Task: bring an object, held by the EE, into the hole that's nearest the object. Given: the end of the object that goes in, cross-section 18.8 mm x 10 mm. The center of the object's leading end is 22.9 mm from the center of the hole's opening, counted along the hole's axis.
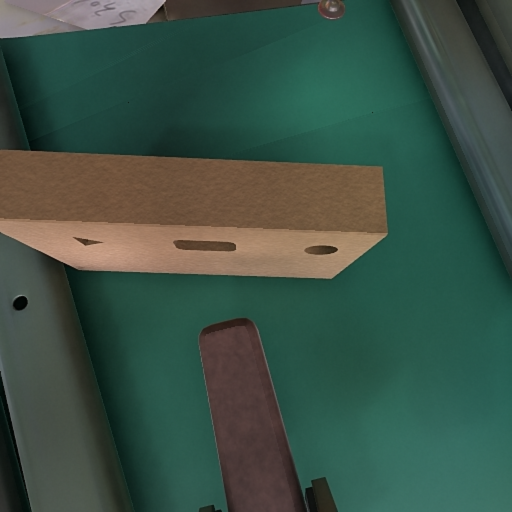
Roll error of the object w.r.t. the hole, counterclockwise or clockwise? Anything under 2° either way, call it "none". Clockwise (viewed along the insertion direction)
Counterclockwise

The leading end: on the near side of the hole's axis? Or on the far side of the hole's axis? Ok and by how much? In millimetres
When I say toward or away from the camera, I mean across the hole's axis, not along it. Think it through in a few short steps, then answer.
Leading end at (225, 321), hole at (205, 246)
Gap along the axis ≈ 22.9 mm
Pushed straight in, it lands at (228, 251)
Its miss has a component of 3.7 px to the far side
Scale that way ≈ 0.87 px/mm
Offset = 3.7 / 0.87 = 4.3 mm
Answer: 4.3 mm to the far side

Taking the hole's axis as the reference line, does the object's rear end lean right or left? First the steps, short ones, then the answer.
Leading end at (225, 321)
50 mm back along its center line: (264, 498)
If it were straight, that would be at (216, 506)
The difference has a component of 47.7 px right
At about 3.61 px/mm, that's 47.7 / 3.61 = 13.2 mm
Its rear end leans asin(13.2 / 50) = 15° that way, so its leading end points left
Answer: Right

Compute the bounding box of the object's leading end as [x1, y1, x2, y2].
[197, 314, 250, 327]

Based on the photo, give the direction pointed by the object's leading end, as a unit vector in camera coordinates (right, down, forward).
[-0.24, -0.94, 0.23]

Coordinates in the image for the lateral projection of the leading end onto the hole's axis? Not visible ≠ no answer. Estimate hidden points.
(200, 319)
